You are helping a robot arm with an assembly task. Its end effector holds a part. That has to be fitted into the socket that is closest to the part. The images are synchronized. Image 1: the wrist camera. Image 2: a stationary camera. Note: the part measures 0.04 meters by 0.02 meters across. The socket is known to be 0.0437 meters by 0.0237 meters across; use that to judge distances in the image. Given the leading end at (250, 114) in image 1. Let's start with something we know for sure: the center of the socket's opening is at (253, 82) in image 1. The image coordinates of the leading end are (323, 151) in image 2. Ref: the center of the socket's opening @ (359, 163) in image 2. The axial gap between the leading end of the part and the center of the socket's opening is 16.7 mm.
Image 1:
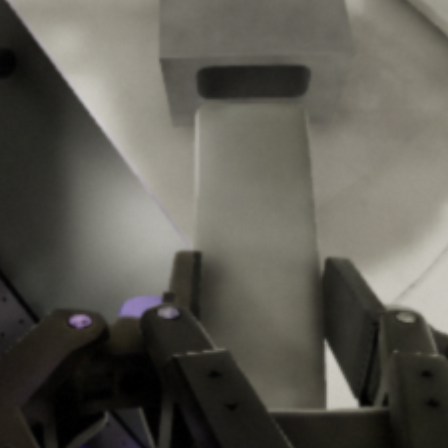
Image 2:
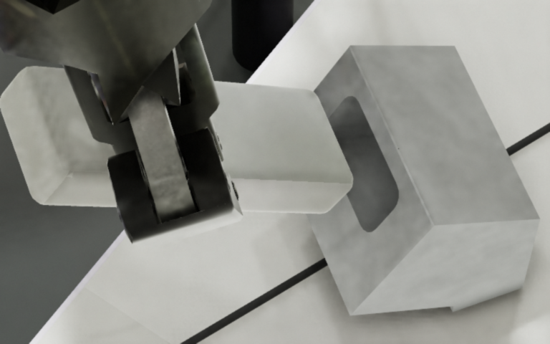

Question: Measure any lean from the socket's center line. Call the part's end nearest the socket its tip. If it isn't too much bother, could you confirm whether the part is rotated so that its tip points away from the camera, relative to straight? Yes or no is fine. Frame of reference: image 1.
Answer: Yes
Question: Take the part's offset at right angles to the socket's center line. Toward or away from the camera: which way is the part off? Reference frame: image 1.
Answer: Toward the camera
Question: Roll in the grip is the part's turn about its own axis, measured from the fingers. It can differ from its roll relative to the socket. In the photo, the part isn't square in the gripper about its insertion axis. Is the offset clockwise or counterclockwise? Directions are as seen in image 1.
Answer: Counterclockwise
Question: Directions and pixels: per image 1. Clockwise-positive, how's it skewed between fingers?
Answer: -7°
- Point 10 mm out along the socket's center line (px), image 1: (255, 104)
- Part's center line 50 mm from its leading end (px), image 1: (255, 241)
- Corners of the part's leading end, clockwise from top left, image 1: (198, 101), (303, 100), (298, 127), (200, 128)
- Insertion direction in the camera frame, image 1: [0.03, -0.94, 0.33]
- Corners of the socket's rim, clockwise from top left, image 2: (352, 88), (403, 198), (366, 239), (318, 130)
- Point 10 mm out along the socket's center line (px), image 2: (335, 164)
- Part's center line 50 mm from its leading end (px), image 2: (202, 144)
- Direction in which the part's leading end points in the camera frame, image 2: [0.76, 0.04, 0.65]
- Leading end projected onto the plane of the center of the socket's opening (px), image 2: (364, 150)
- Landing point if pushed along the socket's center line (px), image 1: (248, 76)
